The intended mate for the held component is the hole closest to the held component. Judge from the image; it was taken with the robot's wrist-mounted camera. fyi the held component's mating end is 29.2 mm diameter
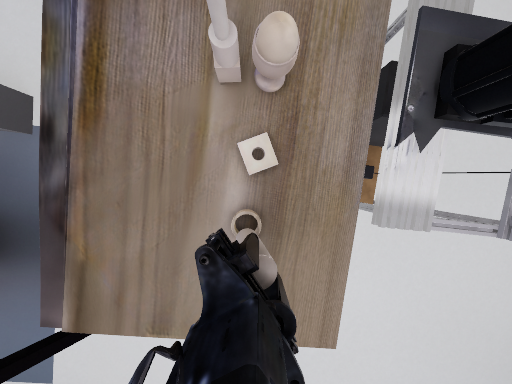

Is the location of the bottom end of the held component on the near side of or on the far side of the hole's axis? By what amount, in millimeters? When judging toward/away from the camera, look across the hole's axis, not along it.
Far side, 17 mm

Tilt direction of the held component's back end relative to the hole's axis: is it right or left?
Right

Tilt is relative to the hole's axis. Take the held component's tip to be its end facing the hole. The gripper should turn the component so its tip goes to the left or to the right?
So the tip goes to the right.

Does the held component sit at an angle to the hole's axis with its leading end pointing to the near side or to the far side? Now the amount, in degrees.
Far side, 3°

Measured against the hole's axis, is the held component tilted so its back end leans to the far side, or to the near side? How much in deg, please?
Near side, 3°

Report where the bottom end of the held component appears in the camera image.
(246, 239)

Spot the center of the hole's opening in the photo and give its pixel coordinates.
(246, 226)

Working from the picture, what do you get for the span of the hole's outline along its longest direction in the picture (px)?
24 px

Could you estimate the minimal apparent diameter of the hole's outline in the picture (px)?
24 px

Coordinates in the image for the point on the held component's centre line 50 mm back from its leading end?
(252, 253)

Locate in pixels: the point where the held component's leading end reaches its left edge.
(235, 239)

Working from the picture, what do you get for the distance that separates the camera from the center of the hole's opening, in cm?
22.7 cm

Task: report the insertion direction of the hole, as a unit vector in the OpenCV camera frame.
[-0.04, -0.07, 1.00]

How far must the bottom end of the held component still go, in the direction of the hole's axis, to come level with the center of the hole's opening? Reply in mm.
Hard to tell at this size: roughly 0 to 19 mm. A closer look would help.

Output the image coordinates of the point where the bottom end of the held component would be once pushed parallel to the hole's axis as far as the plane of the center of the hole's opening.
(246, 238)

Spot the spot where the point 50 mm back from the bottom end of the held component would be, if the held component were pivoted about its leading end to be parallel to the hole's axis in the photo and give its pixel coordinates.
(246, 256)

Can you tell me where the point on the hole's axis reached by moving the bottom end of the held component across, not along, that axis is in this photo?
(246, 226)
